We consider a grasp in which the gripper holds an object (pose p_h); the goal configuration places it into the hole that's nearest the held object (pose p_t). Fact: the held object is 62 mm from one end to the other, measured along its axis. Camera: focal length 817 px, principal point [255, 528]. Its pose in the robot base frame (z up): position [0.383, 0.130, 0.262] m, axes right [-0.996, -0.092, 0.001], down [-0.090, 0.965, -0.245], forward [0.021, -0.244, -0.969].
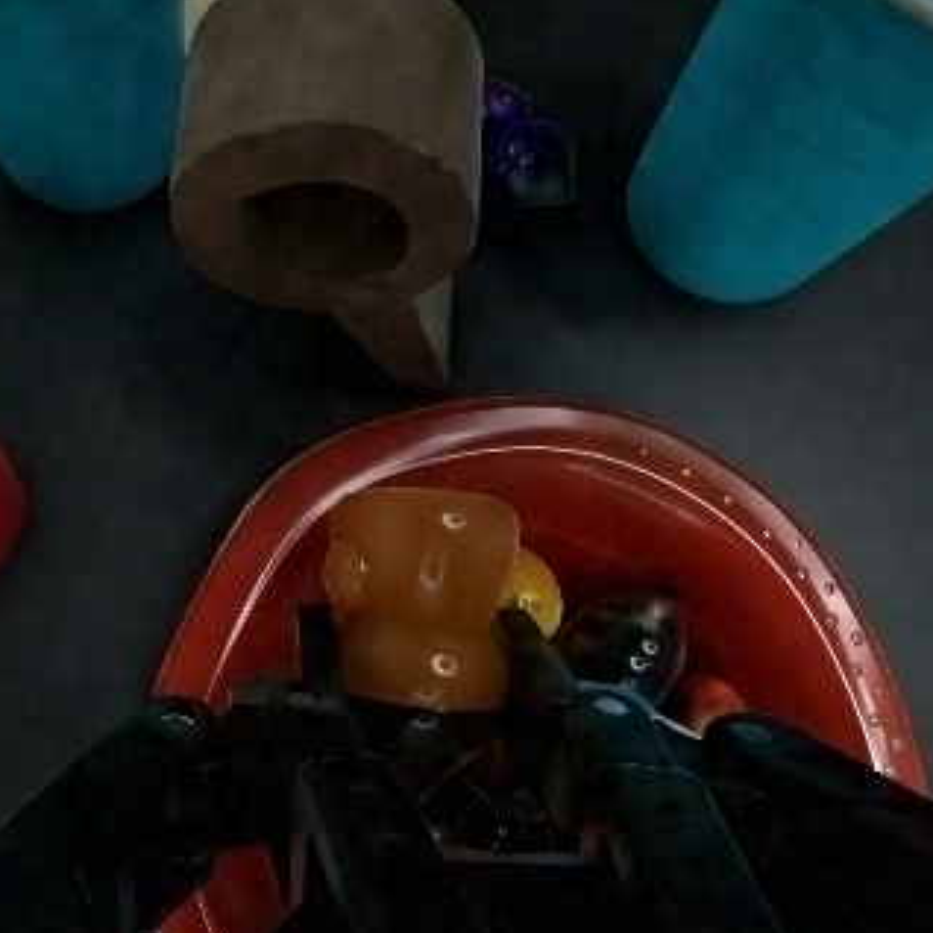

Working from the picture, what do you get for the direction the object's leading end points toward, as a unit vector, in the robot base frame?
[0.03, -0.98, 0.21]

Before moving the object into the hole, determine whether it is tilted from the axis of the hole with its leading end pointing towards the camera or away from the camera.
towards

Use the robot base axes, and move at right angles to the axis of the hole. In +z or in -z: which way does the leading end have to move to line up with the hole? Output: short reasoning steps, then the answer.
Move right ≈ -24.5 mm, along [-0.99, 0.00, 0.11]
Move away from the camera ≈ 1.2 mm, along [-0.11, 0.00, -0.99]
z: -24.5 × 0.11 + 1.2 × -0.99 = -3.9 mm
Answer: -z

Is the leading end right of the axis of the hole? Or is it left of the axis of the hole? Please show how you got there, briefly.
Leading end at [421, 491], hole at [319, 235]
Gap along the axis ≈ 58.0 mm
Pushed straight in, it lands at [433, 234]
Its miss has a component of 113.3 px right
Scale that way ≈ 4.62 px/mm
Offset = 113.3 / 4.62 = 24.5 mm
Answer: right

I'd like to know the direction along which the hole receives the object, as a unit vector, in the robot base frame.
[0.00, -1.00, 0.00]

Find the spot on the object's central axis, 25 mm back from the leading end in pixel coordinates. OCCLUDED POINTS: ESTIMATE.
[414, 617]

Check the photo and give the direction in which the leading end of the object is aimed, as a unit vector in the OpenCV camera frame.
[0.06, -1.00, 0.03]

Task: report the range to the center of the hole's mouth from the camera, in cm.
19.2 cm

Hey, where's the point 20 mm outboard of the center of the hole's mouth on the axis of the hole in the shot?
[312, 317]

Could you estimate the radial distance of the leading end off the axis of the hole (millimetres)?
24.6
